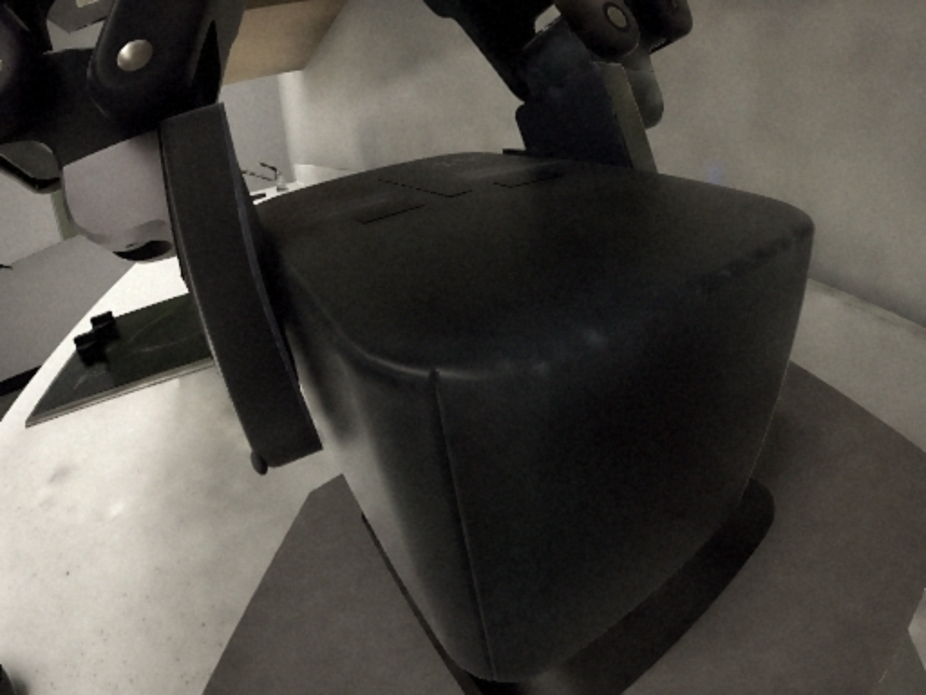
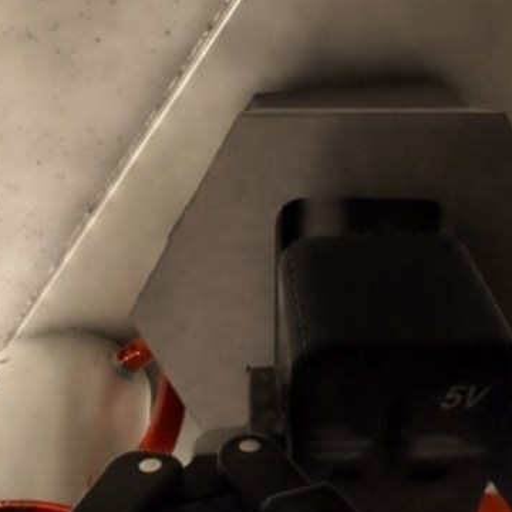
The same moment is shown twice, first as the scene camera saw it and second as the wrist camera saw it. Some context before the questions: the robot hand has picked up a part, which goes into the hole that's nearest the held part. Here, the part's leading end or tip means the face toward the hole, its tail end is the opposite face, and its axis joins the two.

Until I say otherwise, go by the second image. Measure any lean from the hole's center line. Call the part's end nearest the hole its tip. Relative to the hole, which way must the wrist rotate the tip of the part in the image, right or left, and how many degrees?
Right, 6 degrees
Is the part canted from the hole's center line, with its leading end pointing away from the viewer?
No
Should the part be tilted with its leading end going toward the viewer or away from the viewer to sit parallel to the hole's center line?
Away
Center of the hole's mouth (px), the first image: [521, 512]
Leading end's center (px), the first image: [485, 433]
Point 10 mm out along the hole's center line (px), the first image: [501, 471]
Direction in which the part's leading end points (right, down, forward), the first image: [0.12, 0.85, 0.51]
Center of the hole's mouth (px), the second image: [358, 326]
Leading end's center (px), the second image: [362, 347]
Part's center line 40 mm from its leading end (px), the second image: [391, 464]
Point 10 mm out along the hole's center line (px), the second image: [359, 338]
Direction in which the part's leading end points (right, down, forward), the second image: [-0.01, -0.58, 0.81]
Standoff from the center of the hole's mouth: 17.7 mm
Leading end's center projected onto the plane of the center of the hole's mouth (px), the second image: [360, 325]
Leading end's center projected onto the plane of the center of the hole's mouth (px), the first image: [522, 510]
